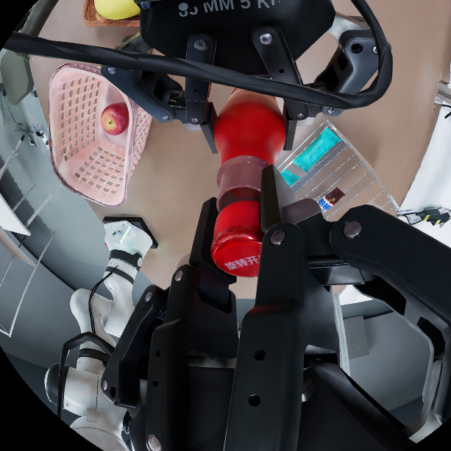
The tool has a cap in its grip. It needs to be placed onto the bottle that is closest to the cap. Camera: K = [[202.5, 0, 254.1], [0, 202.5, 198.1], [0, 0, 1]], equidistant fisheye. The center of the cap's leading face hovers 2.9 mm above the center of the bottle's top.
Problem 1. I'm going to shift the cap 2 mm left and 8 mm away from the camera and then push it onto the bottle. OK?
No. That move goes the wrong way. Tilt the cap's rear end 5° away from the camera, pivoting on its leading end. Move the cap 2 mm left and 8 mm towards the camera. Then slide it straight on.
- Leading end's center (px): (248, 225)
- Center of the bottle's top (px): (244, 207)
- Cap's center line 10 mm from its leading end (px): (247, 242)
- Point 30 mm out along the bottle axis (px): (239, 273)
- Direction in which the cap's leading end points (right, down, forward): [0.01, -0.61, 0.79]
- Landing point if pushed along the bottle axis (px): (248, 220)
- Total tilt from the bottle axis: 5°
